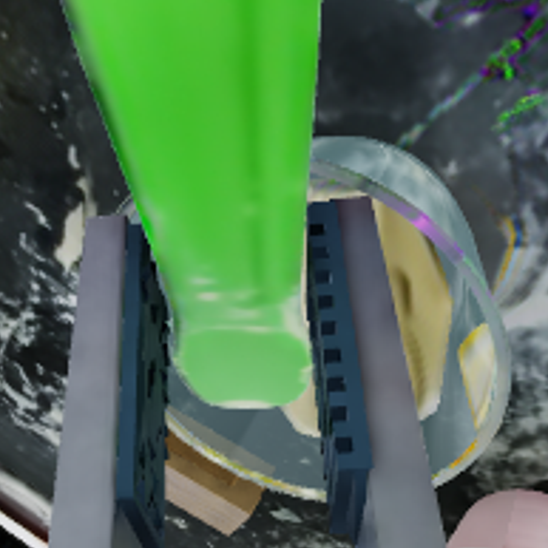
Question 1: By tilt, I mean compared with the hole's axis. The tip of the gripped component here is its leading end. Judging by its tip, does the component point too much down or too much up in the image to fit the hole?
up
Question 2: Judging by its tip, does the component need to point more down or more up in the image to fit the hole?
down
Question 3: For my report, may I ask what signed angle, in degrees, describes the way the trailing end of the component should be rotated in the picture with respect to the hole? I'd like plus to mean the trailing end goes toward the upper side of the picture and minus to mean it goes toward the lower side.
+2°
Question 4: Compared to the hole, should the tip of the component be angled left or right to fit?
Left.
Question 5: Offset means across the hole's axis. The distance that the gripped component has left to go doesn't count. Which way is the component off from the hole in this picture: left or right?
right
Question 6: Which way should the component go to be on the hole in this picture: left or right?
left
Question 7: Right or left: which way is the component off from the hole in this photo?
It's off to the right.
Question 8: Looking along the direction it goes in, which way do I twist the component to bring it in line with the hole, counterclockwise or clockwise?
Twist it 30° clockwise.
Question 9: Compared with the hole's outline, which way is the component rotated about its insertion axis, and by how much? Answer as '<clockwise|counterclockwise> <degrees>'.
counterclockwise 30
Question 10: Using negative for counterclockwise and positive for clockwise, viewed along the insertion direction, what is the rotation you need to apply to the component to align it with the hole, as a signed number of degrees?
+30°
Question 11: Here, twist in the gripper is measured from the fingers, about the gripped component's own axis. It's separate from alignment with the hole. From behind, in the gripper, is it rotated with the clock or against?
with
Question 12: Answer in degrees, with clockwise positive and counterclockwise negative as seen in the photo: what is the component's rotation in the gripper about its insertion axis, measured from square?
+3°
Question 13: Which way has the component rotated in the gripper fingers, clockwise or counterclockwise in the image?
Clockwise
